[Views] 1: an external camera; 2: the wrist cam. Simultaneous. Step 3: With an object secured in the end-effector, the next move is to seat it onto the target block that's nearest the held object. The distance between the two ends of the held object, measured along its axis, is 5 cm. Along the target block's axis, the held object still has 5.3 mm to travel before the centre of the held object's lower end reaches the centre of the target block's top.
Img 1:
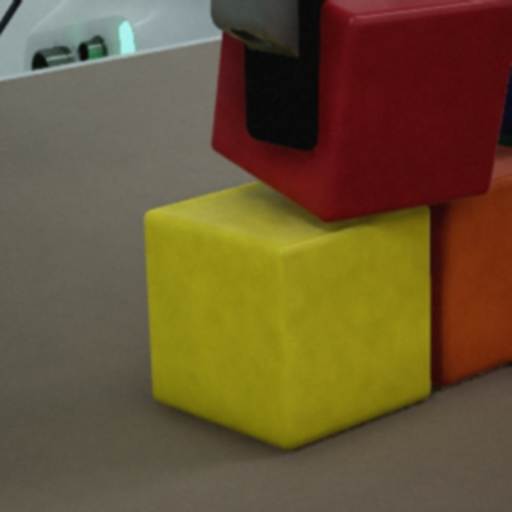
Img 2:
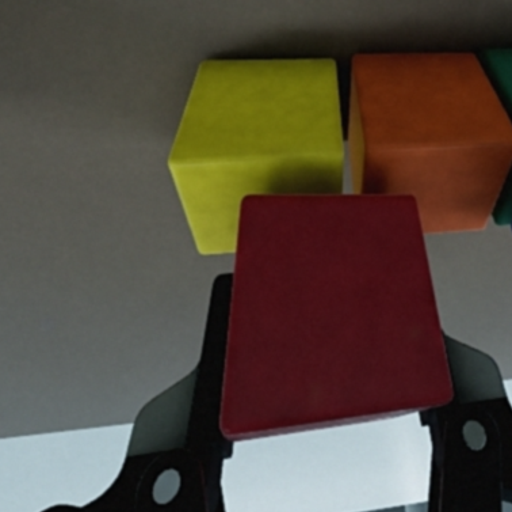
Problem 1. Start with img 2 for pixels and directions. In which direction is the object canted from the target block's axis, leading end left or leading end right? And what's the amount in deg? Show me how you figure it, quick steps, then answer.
Leading end at (321, 226)
30 mm back along its center line: (324, 333)
If it were straight, that would be at (323, 326)
The difference has a component of 2.2 px right
At about 3.7 px/mm, that's 2.2 / 3.7 = 0.6 mm
Its tail end leans asin(0.6 / 30) = 1° that way, so its leading end points left
So: left, 1°
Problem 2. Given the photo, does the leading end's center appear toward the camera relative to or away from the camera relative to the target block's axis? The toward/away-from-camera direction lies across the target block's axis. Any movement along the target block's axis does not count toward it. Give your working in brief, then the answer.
Img 2: leading end at (321, 226), target block at (265, 210)
Img 1: leading end at (347, 173), target block at (285, 206)
Let g be the gap along the axis, d the offset away from img 2's camera, and s the offset to the right in img 2
s ≈ 17.9 mm
In img 2 it looks 4.9 mm out along the axis: 0.82 g + 0.57 d - 0.04 s = 4.9
In img 1 it looks 7.7 mm out along the axis: 0.96 g - 0.2 d + 0.17 s = 7.7
Solving: g = 5.3 mm, d = 2.2 mm
So: away
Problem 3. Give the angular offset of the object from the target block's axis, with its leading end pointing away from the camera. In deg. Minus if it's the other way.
-11
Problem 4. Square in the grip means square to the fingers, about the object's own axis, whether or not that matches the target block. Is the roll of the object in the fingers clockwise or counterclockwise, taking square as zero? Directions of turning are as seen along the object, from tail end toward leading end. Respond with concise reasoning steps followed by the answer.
Across its leading end, its midline runs from (240, 228) to (394, 225)
Square in the fingers, that would run from (242, 234) to (396, 220)
So it's rolled about 10° clockwise
So: clockwise
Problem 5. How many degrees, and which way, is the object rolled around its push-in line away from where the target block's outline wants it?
9° clockwise.
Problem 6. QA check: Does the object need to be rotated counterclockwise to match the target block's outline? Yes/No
Yes
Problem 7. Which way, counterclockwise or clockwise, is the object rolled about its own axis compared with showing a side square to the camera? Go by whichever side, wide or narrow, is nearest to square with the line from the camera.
clockwise
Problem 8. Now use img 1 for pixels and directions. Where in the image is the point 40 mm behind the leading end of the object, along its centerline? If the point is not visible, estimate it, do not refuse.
(368, 15)
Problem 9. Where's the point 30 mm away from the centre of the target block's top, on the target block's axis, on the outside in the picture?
(282, 83)
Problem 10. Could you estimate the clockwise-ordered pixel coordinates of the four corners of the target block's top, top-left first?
(140, 210), (288, 170), (432, 203), (281, 247)
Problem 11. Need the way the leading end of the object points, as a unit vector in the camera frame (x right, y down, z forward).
[-0.07, 0.89, 0.44]
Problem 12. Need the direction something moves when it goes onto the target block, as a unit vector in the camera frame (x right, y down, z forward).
[0.06, 0.95, 0.31]
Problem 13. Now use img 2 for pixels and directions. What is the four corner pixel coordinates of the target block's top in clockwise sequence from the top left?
(165, 162), (344, 154), (340, 246), (198, 257)
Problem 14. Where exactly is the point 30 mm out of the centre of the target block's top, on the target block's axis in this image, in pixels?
(256, 307)
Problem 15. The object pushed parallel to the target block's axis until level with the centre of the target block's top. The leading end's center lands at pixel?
(320, 212)
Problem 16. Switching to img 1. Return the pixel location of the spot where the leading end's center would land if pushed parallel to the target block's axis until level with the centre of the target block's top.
(347, 194)
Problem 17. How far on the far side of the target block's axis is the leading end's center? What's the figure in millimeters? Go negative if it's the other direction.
9.9
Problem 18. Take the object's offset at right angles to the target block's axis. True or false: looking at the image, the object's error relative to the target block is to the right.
True
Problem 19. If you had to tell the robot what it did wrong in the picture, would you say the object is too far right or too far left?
I'd say it's too far right.
